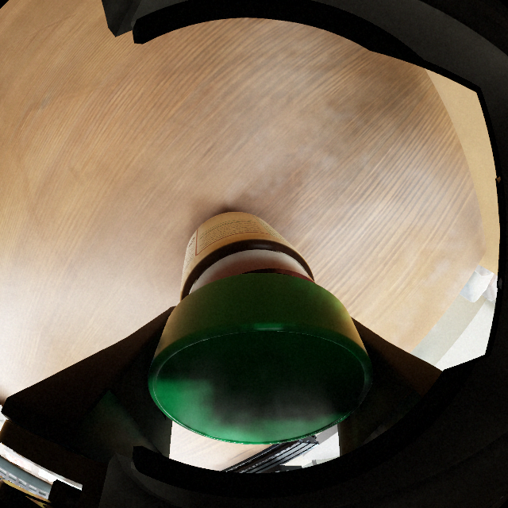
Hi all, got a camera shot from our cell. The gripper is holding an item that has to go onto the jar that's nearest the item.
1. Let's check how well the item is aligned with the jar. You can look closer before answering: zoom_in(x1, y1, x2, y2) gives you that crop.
zoom_in(70, 228, 350, 508)
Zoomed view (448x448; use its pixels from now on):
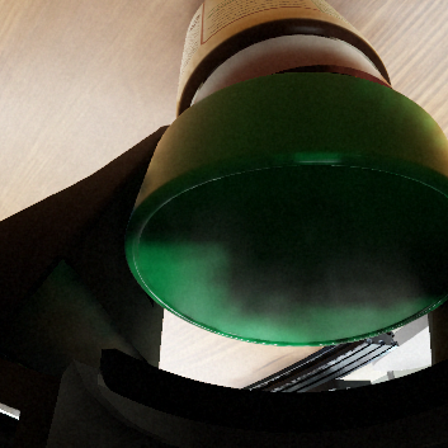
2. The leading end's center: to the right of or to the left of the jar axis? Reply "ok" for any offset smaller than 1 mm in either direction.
Left
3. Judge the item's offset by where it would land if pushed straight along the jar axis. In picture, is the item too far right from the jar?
No
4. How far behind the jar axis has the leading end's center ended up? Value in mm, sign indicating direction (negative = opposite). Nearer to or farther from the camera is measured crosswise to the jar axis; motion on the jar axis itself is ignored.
-3.5
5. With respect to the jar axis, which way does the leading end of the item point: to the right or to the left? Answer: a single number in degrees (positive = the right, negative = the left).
+11.8
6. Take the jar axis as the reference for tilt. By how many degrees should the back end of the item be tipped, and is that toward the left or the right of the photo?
11.8°, toward the right.
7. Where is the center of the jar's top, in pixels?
(307, 170)
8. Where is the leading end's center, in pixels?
(303, 206)
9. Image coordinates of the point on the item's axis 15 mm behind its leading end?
(305, 262)
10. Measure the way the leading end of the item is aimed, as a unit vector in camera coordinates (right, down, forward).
[-0.01, -0.41, 0.91]
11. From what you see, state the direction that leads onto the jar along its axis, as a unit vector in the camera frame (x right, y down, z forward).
[-0.21, -0.37, 0.90]
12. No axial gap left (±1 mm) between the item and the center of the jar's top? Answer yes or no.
No
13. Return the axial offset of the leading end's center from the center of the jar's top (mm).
14.2
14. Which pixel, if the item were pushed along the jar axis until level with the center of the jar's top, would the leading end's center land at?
(290, 165)
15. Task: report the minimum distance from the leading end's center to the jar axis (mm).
5.0
